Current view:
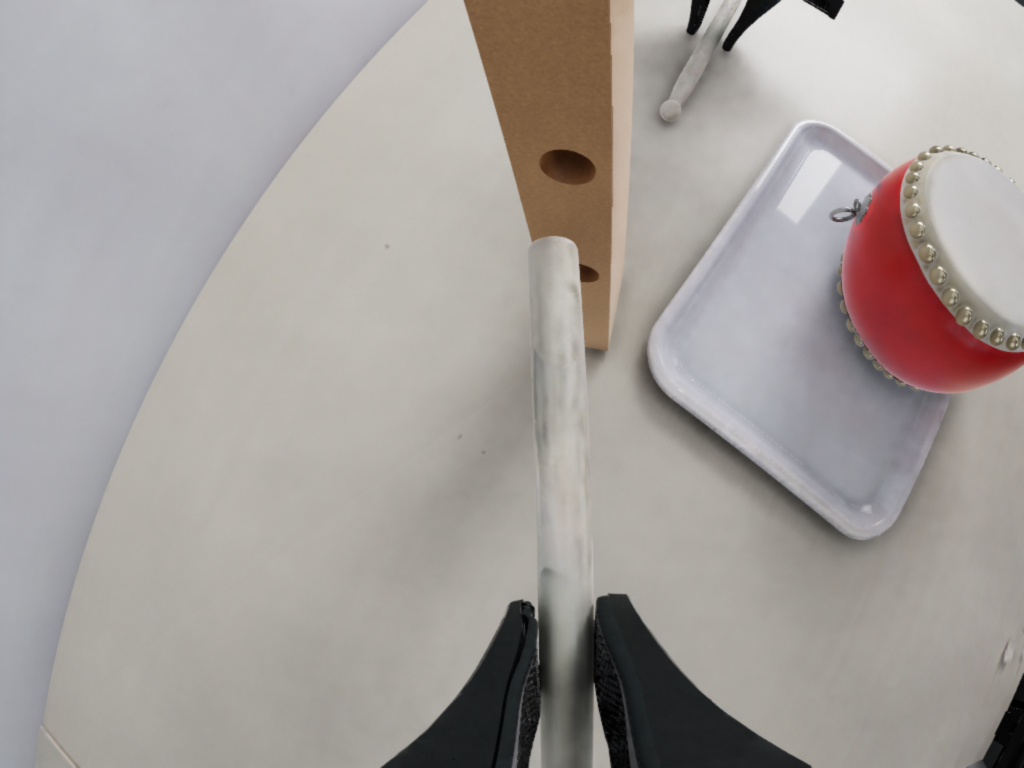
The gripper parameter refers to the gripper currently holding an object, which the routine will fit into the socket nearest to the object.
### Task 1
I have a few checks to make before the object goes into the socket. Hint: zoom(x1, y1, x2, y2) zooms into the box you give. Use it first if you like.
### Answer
zoom(390, 90, 700, 400)
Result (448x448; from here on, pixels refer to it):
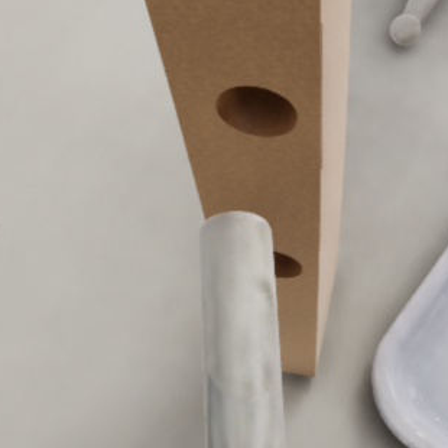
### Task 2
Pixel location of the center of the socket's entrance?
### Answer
(256, 112)
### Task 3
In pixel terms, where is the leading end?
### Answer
(234, 222)
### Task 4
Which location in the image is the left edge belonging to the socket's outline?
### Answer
(215, 102)
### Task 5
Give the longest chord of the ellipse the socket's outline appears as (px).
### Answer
84 px
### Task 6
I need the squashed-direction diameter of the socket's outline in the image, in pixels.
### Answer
48 px
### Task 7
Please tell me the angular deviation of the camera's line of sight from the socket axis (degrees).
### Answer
54°
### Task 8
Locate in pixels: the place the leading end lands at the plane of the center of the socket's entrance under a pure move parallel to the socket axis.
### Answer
(255, 137)
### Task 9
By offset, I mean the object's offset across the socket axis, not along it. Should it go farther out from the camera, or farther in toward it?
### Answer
Farther in toward the camera, 9.1 mm.
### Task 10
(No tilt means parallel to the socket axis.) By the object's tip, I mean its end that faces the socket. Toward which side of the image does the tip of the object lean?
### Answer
Left
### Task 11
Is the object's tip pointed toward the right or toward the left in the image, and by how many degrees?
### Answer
Toward the left, 15°
